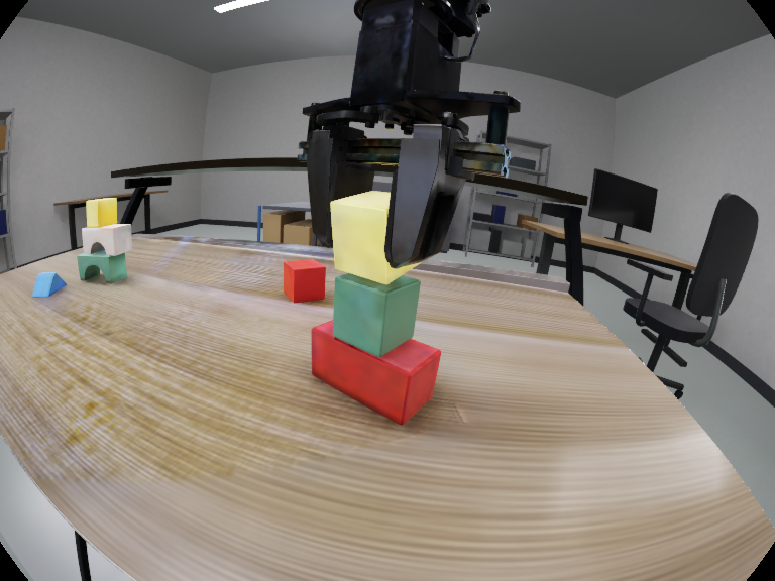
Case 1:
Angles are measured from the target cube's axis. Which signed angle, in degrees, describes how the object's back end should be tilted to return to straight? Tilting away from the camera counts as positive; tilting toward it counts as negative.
+10°
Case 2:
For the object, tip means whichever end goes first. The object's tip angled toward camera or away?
away
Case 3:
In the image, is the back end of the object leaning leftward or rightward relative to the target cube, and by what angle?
Leftward, 6°
